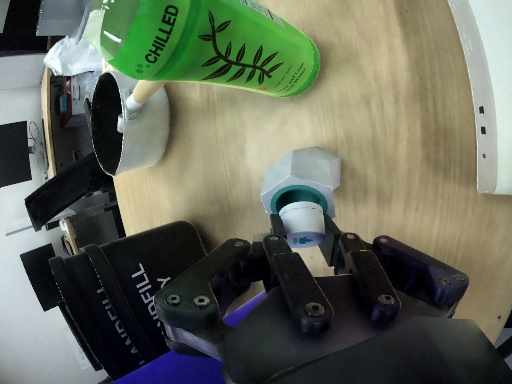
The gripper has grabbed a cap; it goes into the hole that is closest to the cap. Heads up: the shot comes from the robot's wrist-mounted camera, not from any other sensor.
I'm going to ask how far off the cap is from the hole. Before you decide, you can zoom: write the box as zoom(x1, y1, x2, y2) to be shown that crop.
zoom(250, 160, 360, 270)
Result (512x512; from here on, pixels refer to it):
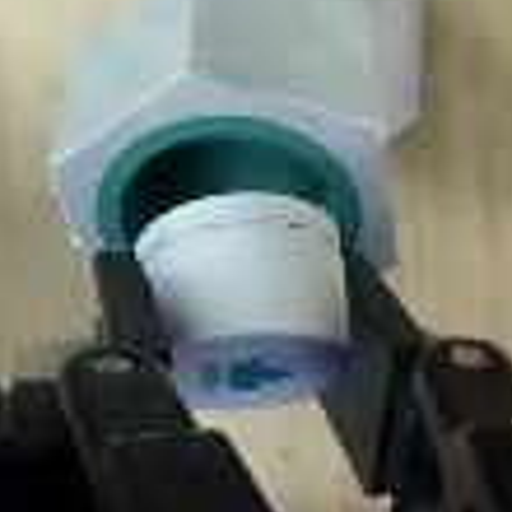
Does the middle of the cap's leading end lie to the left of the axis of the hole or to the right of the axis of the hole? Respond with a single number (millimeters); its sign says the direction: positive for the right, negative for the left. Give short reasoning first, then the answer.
Leading end at x=236, y=244, hole at x=227, y=220
Gap along the axis ≈ 8.0 mm
Pushed straight in, it lands at x=238, y=207
Its miss has a component of 10.3 px to the right
Scale that way ≈ 6.54 px/mm
Offset = 10.3 / 6.54 = 1.6 mm
=> 1.6
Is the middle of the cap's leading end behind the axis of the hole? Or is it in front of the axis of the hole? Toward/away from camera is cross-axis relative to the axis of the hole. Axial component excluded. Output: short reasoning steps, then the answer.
Leading end at x=236, y=244, hole at x=227, y=220
Gap along the axis ≈ 8.0 mm
Pushed straight in, it lands at x=238, y=207
Its miss has a component of 14.0 px toward the viewer
Scale that way ≈ 4.74 px/mm
Offset = 14.0 / 4.74 = 3.0 mm
=> In front
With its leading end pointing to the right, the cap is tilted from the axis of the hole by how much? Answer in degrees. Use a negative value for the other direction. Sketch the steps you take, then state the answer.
Leading end at x=236, y=244
20 mm back along its center line: x=247, y=371
If it were straight, that would be at x=230, y=350
The difference has a component of 18.9 px to the right
At about 7.32 px/mm, that's 18.9 / 7.32 = 2.6 mm
Its rear end leans asin(2.6 / 20) = 7° that way, so its leading end points to the left
=> -7
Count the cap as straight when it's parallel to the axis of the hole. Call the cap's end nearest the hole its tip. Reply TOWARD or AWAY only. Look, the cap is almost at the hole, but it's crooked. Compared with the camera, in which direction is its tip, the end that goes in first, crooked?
TOWARD
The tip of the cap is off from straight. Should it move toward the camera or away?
away
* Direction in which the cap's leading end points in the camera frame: [0.02, -0.83, 0.55]
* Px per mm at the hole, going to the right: 6.5
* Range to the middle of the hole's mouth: 17.2 cm
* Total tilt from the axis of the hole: 18 degrees
